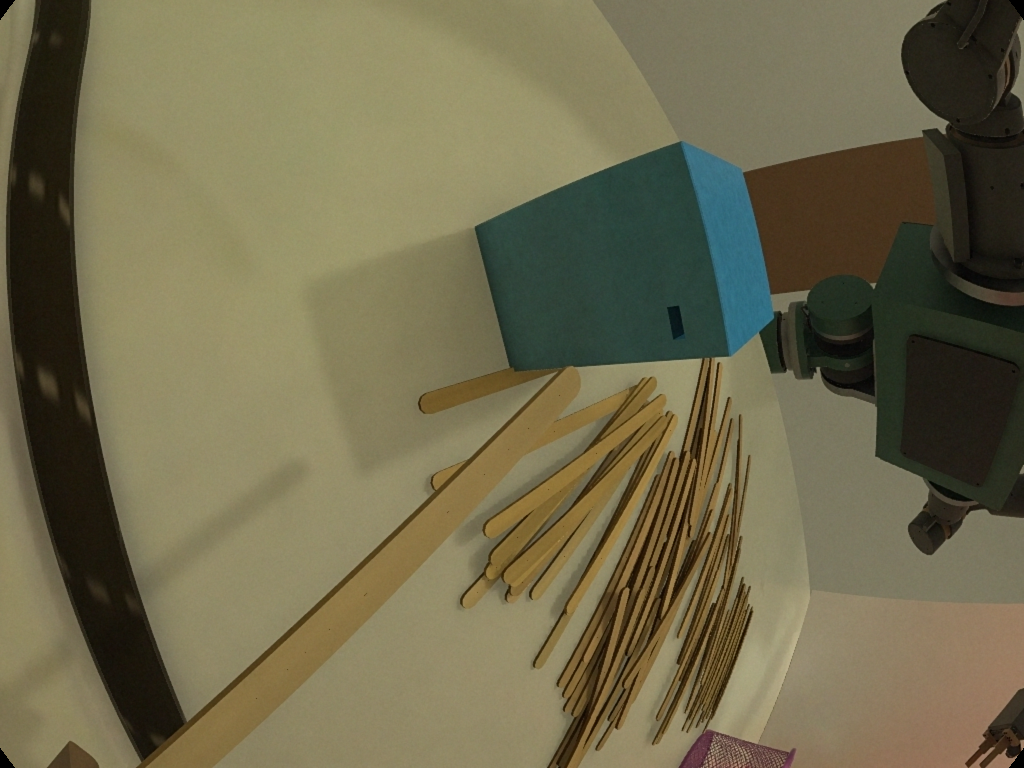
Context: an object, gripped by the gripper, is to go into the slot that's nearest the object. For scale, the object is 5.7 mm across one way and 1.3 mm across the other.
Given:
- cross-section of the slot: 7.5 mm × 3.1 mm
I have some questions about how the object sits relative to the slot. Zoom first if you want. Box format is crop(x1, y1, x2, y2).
crop(410, 190, 720, 500)
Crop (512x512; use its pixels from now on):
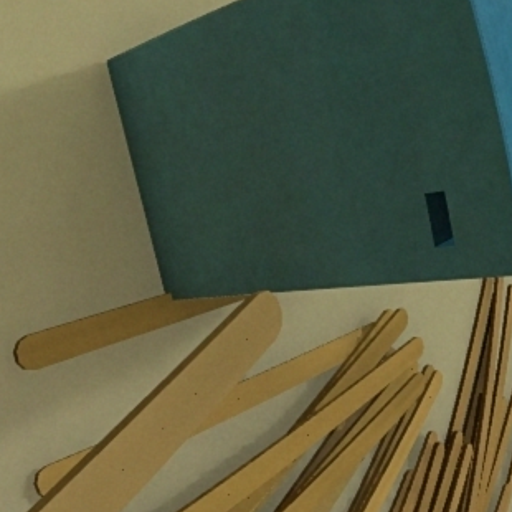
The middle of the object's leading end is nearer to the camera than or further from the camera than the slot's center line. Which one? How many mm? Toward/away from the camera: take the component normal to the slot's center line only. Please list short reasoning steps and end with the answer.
Leading end at (274, 304), slot at (439, 219)
Gap along the axis ≈ 27.7 mm
Pushed straight in, it lands at (389, 249)
Its miss has a component of 57.8 px further from the camera
Scale that way ≈ 6.24 px/mm
Offset = 57.8 / 6.24 = 9.3 mm
=> 9.3 mm further
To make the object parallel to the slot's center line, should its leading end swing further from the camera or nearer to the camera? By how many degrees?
2° nearer
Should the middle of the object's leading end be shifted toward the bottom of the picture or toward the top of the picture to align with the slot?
up
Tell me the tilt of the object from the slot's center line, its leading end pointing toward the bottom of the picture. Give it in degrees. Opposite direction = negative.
-14
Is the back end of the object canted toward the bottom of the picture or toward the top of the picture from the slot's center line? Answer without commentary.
down
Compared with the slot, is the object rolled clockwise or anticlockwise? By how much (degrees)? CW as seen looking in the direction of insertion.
1° clockwise
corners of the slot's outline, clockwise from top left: (424, 193), (444, 190), (454, 245), (434, 247)
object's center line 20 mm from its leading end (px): (175, 409)
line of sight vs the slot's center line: 26°
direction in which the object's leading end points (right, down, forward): [0.56, -0.50, 0.66]
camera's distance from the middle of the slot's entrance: 9.8 cm
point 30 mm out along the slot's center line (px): (320, 275)
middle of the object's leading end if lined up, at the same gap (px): (332, 269)
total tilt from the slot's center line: 14°
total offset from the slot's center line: 9.3 mm
